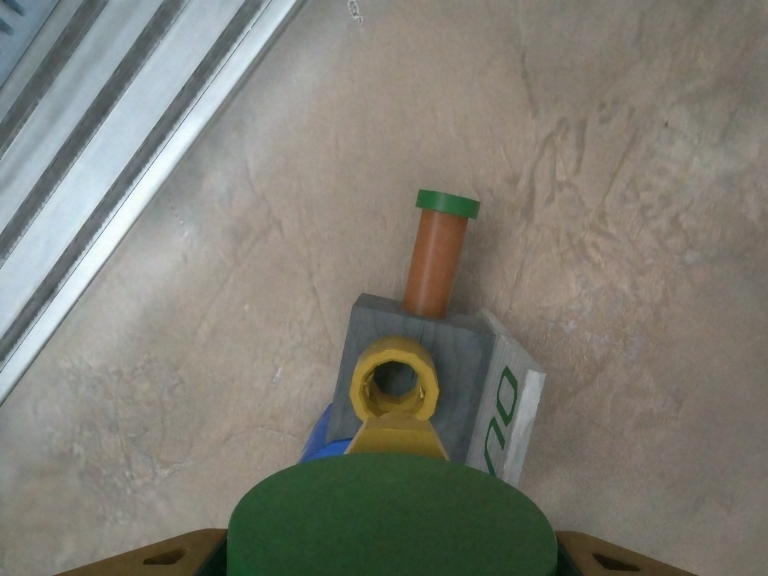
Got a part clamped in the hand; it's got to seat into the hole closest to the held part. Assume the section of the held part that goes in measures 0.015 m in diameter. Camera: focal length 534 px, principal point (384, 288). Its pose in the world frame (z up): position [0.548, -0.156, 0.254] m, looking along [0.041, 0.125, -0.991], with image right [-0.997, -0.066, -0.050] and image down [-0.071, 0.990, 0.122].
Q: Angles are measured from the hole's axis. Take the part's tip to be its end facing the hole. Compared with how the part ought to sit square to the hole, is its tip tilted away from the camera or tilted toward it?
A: Away from the camera
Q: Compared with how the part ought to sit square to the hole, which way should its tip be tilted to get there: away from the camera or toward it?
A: Toward it
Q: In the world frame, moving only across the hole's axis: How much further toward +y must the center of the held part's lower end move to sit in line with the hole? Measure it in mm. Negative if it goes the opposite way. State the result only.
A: -0.1
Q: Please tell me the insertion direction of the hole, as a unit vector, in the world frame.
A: [0.00, 0.00, -1.00]
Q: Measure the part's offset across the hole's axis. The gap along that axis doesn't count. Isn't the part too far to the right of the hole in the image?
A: Yes
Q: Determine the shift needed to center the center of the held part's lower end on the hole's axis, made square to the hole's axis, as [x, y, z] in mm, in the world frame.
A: [2.3, -0.1, 0.0]
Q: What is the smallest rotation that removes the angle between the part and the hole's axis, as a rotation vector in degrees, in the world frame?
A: [-2, 0, 0]
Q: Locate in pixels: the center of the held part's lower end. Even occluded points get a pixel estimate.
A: (398, 436)
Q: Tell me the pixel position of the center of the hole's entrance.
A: (393, 392)
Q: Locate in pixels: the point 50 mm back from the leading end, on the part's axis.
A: (391, 539)
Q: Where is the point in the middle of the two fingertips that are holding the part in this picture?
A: (389, 553)
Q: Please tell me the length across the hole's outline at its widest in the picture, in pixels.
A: 67 px
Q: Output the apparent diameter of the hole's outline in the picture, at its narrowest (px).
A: 63 px
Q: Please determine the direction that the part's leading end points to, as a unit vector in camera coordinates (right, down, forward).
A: [0.05, -0.08, 1.00]
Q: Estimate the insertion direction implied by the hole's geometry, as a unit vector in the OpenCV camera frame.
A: [0.05, -0.12, 0.99]
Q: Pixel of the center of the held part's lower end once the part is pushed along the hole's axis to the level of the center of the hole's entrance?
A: (400, 393)
